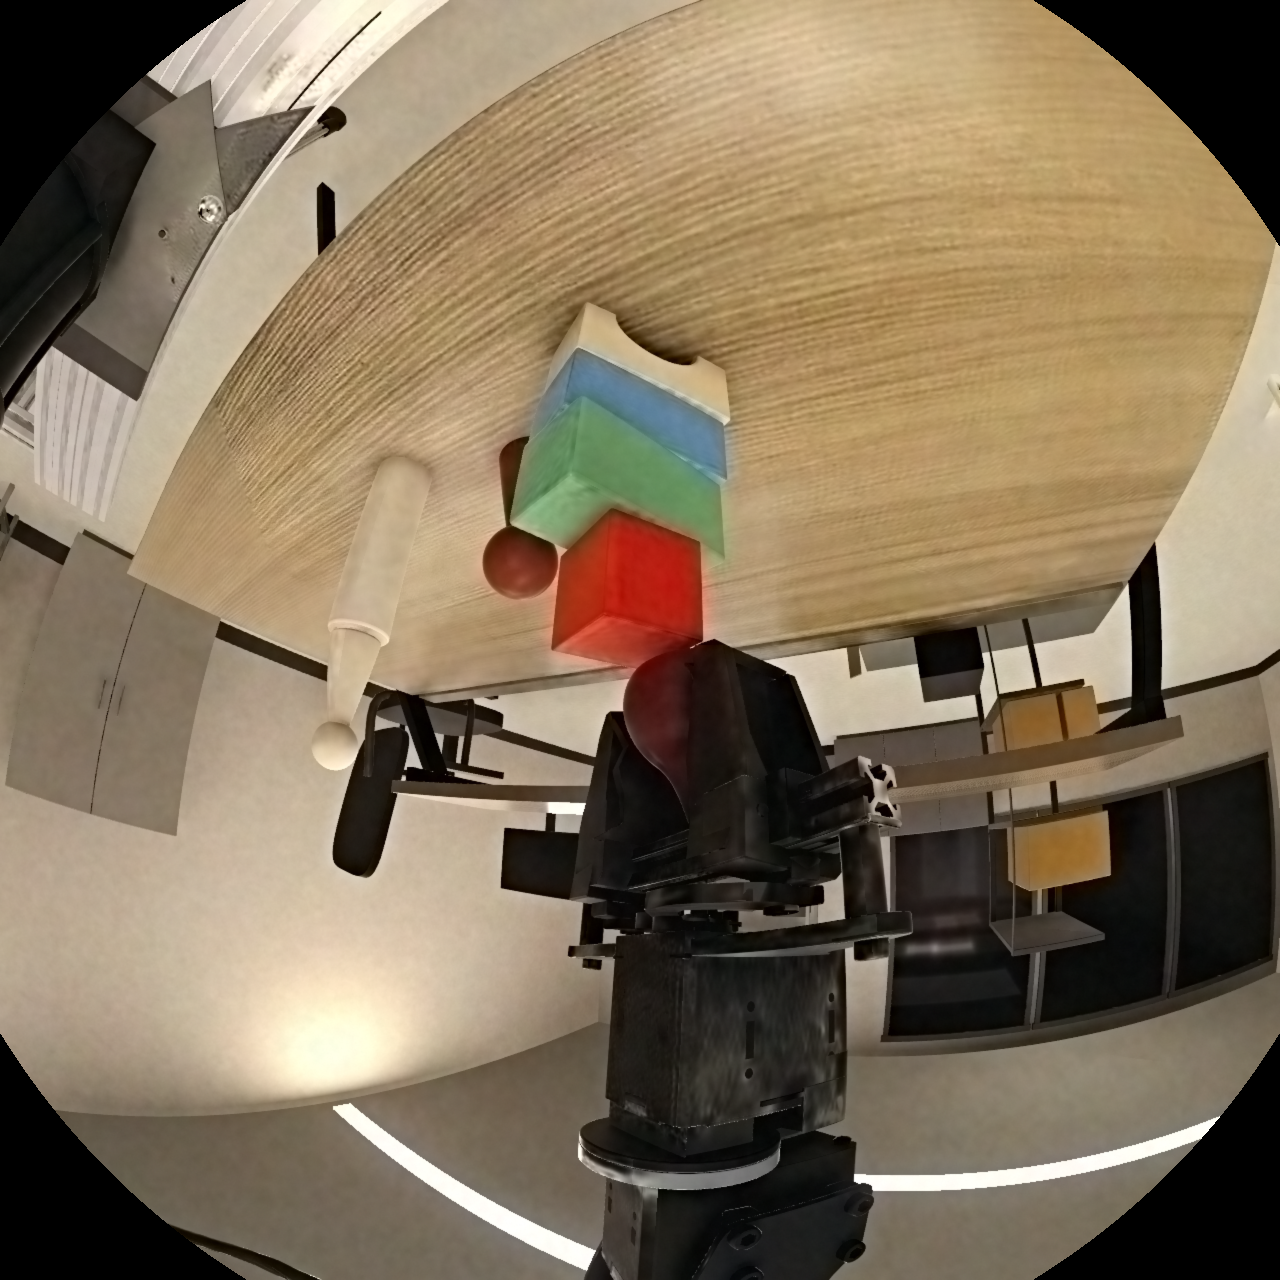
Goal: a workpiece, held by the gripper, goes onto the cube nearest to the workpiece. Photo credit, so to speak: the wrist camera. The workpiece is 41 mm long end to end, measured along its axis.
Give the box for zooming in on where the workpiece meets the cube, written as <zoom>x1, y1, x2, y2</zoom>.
<zoom>510, 490, 880, 860</zoom>
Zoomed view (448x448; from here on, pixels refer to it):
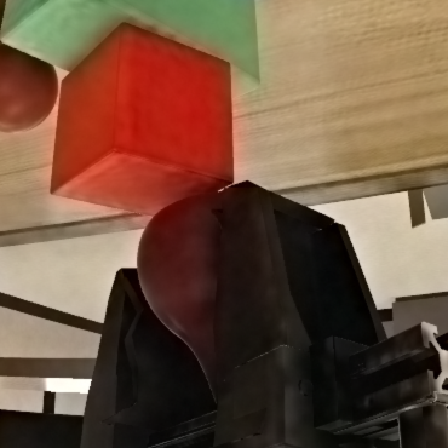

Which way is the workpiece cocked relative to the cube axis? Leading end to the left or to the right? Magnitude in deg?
8.7 degrees left

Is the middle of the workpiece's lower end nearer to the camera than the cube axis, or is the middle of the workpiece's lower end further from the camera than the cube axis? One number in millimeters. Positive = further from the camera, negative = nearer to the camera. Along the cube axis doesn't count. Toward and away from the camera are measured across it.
4

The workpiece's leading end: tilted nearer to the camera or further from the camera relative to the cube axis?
Further

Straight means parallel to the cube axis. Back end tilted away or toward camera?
toward

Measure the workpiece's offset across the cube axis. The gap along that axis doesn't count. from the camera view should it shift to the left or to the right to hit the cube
to the left

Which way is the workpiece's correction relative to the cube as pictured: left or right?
Left

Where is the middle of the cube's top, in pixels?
(139, 190)

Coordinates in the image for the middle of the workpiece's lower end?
(209, 225)

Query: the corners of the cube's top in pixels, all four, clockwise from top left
(48, 195), (110, 148), (239, 185), (162, 222)

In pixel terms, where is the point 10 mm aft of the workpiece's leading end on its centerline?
(217, 267)

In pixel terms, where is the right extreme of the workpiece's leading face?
(276, 217)

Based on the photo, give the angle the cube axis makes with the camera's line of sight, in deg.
68.6

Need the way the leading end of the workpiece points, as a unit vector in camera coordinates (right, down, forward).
[-0.11, -0.84, 0.53]

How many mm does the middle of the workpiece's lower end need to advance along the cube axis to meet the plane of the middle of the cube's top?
6 mm

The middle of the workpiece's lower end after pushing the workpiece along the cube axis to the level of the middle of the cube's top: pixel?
(210, 198)
